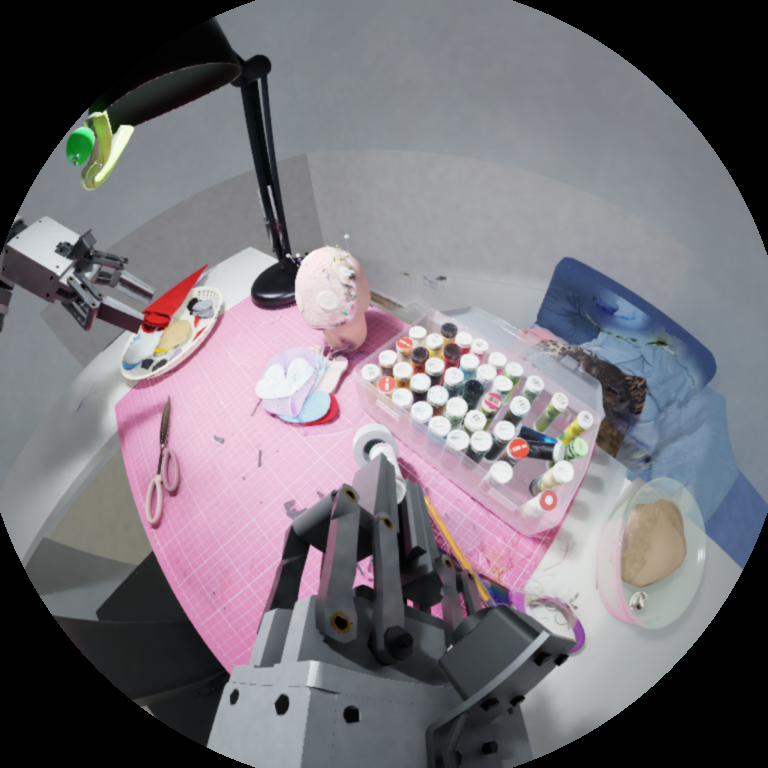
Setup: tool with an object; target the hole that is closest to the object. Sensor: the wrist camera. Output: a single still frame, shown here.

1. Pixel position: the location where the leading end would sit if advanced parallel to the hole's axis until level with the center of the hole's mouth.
(381, 451)

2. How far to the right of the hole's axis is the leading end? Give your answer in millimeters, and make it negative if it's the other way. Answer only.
+3.9

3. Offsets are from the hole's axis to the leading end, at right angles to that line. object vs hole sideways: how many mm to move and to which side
3.9 mm, left

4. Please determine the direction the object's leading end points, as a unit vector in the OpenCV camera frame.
[-0.11, -0.14, 0.98]

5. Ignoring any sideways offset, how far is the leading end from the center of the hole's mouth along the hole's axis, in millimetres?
Unclear at this size: about 0 to 17 mm. A closer look would help.

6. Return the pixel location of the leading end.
(382, 454)

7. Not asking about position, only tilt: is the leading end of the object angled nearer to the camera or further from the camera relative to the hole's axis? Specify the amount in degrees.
Can't tell exactly from this view: probably between 20° nearer and 11° further. I'd look again from closer, or from another side.

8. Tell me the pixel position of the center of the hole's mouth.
(376, 452)

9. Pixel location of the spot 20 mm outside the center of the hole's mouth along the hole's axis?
(378, 460)

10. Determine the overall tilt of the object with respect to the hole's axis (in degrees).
4°

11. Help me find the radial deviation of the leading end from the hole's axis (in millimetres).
3.9 mm
